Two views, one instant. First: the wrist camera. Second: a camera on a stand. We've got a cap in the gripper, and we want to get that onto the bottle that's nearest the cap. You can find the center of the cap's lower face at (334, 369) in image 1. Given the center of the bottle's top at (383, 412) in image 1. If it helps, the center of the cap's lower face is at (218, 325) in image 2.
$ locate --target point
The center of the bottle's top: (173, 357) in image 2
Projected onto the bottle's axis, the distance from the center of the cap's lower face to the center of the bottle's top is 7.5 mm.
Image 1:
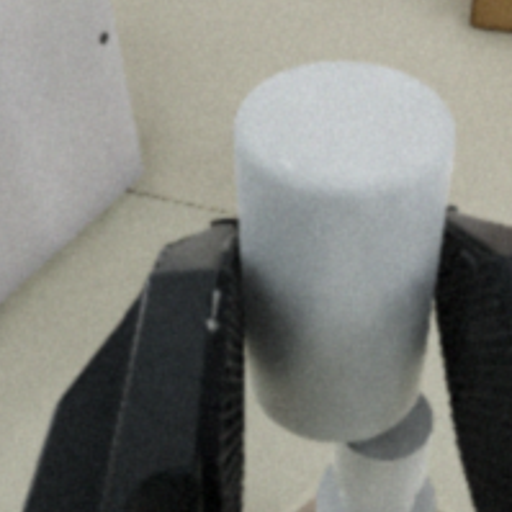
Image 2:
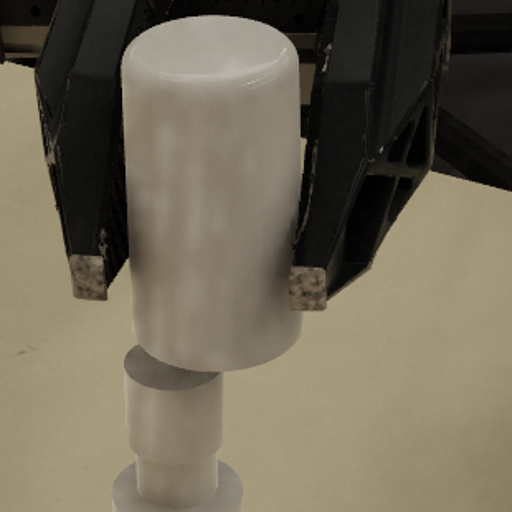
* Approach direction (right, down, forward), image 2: [0.00, 0.82, 0.57]
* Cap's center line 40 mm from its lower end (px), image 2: (210, 65)
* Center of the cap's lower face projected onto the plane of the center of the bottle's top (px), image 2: (219, 369)
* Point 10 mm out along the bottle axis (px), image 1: (387, 368)
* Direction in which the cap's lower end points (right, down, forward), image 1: [-0.02, 0.75, 0.66]
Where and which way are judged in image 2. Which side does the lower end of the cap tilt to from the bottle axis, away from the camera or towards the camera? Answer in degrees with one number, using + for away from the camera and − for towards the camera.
0
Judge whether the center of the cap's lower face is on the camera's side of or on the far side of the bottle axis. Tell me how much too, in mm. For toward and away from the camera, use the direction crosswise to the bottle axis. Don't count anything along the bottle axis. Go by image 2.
Camera's side, 3.5 mm
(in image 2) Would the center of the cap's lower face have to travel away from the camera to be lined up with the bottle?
Yes
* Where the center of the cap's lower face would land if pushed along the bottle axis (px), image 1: (334, 401)
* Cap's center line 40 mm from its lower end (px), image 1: (344, 130)
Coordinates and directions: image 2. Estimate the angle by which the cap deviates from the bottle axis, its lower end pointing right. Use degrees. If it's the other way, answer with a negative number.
1
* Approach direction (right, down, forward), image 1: [0.00, 0.75, 0.66]
